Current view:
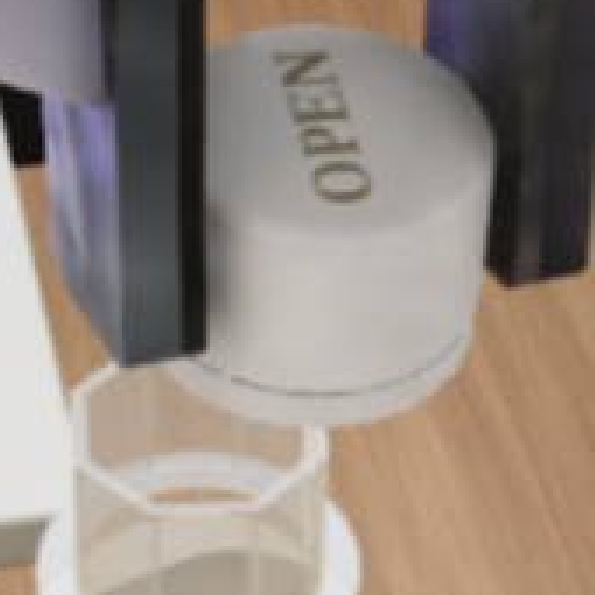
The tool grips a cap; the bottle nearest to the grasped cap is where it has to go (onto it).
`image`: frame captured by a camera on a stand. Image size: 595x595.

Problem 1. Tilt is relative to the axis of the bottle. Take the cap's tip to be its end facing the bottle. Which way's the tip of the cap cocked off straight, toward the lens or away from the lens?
Away
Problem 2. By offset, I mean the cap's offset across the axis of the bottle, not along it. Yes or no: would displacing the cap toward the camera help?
Yes
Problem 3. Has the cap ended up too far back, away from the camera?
Yes
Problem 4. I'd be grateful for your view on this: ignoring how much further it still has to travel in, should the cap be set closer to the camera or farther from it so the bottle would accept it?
closer
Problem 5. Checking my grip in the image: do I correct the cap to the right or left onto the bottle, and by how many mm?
Left, 9.6 mm
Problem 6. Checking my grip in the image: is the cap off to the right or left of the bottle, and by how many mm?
Right, 9.6 mm
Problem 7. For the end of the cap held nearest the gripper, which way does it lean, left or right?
right
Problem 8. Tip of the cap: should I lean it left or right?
Right.
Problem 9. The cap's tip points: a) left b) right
a
